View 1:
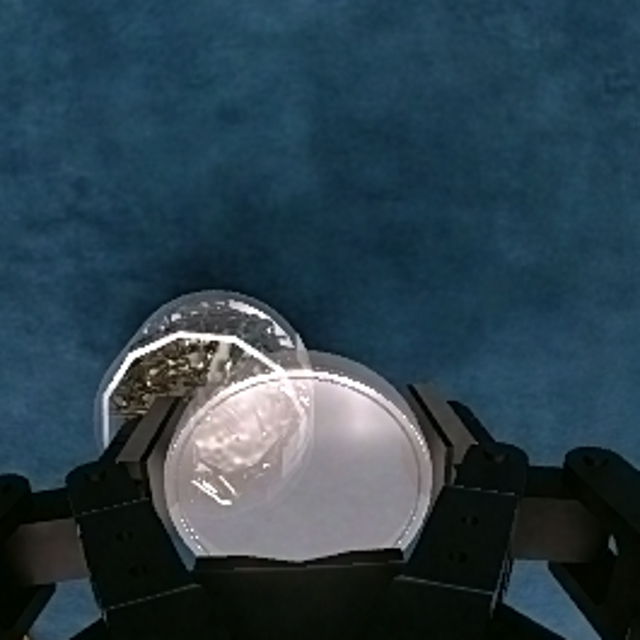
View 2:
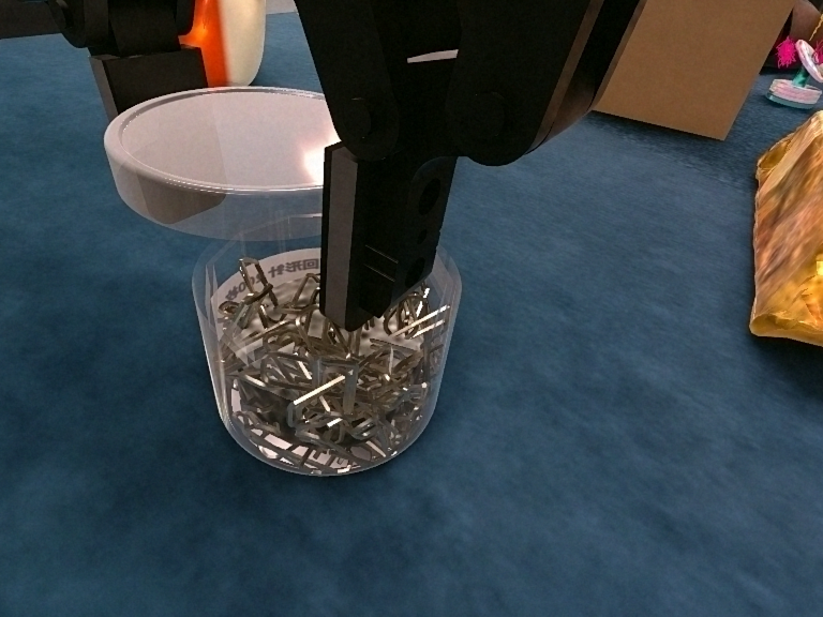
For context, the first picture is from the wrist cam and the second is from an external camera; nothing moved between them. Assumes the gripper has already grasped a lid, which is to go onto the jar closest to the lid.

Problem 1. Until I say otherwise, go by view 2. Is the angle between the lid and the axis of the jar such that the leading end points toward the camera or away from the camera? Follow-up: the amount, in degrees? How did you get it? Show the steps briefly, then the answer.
If it were straight, the lid would be seen about 65° from end-on
It's seen about 66° from end-on
Its tail end leans 66 - 65 = 1° away from the camera, so its leading end points toward the camera
Answer: 1° toward
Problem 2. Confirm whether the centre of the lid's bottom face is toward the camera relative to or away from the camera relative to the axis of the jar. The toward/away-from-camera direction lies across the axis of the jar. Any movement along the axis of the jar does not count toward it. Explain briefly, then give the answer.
View 2: leading end at [266, 169], jar at [332, 273]
View 1: leading end at [297, 472], jar at [201, 431]
Let g be the gap along the axis, d the offset away from view 2's camera, and s the offset to the right in view 2
s ≈ -12.8 mm
In view 2 it looks 21.8 mm out along the axis: 0.81 g + 0.59 d + 0.04 s = 21.8
In view 1 it looks 23.0 mm across the axis (right is positive): 0.92 d - 0.38 s = 23.0
Solving: g = 13.2 mm, d = 19.7 mm
Answer: Away
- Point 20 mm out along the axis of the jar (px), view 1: [189, 472]
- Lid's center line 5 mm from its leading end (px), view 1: [298, 483]
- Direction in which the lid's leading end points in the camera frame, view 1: [0.03, -0.35, 0.94]
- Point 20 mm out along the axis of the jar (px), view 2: [333, 184]
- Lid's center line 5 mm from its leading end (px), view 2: [264, 147]
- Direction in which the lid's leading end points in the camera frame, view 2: [-0.10, 0.77, 0.63]
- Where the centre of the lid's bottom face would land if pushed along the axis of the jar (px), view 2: [271, 224]
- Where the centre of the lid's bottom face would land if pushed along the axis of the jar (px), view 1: [298, 444]
